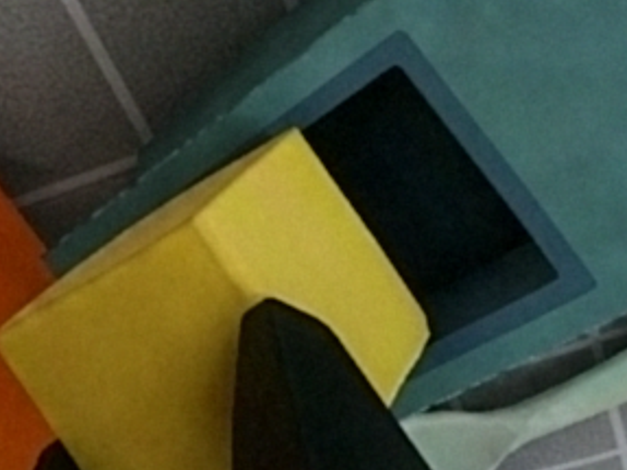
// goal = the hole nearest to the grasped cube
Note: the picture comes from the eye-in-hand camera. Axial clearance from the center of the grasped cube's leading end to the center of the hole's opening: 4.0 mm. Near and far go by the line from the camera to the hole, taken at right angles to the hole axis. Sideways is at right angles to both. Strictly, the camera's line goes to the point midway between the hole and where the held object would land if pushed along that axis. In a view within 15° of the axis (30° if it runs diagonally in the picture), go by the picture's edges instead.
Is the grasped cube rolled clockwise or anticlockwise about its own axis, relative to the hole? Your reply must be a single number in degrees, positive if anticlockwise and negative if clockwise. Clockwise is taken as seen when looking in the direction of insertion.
-4

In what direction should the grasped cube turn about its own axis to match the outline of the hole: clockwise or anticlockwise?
Anticlockwise

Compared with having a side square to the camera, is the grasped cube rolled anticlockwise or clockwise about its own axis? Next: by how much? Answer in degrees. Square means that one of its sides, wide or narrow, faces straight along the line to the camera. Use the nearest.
Clockwise, 20°

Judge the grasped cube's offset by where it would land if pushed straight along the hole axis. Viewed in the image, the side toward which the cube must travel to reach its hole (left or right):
Right

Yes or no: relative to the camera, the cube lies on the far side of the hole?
Yes

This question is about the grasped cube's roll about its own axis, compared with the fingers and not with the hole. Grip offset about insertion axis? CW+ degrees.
+6°

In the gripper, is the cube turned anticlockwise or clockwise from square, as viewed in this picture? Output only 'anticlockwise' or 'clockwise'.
clockwise

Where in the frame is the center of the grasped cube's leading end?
[271, 275]

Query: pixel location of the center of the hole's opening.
[376, 233]

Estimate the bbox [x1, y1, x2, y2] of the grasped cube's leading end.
[123, 122, 435, 409]

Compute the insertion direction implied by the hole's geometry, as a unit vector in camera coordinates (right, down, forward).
[0.39, -0.31, 0.87]

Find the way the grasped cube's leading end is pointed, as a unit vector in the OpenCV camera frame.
[0.37, -0.32, 0.87]

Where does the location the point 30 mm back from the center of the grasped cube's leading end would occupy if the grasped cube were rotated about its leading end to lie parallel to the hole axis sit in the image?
[177, 388]

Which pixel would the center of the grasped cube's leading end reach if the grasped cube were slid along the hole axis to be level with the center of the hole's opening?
[281, 263]
